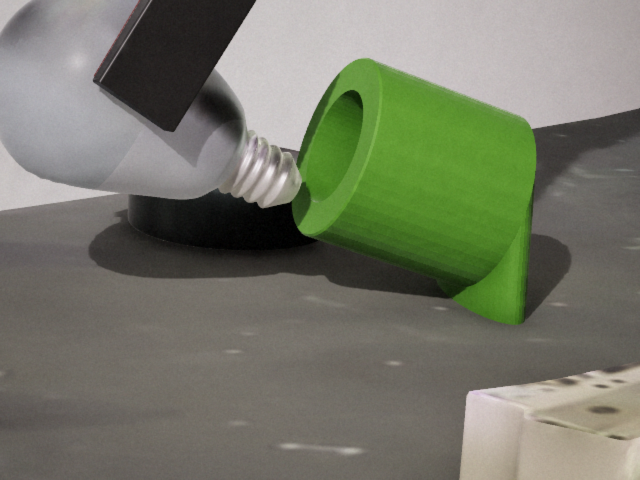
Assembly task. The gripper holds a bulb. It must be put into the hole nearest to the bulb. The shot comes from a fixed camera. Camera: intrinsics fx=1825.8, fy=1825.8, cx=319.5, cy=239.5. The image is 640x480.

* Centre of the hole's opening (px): x=334, y=146
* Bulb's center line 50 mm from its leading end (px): x=132, y=106
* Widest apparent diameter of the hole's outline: 119 px
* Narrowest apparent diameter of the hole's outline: 43 px
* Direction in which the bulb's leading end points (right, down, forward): [0.83, 0.42, 0.36]
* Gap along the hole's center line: 6.1 mm
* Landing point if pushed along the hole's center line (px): x=317, y=198
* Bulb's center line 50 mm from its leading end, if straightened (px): x=122, y=130
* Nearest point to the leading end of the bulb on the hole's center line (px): x=313, y=138
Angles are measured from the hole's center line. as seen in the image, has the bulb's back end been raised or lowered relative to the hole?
it's been raised.
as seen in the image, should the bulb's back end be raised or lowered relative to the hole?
it should be lowered.
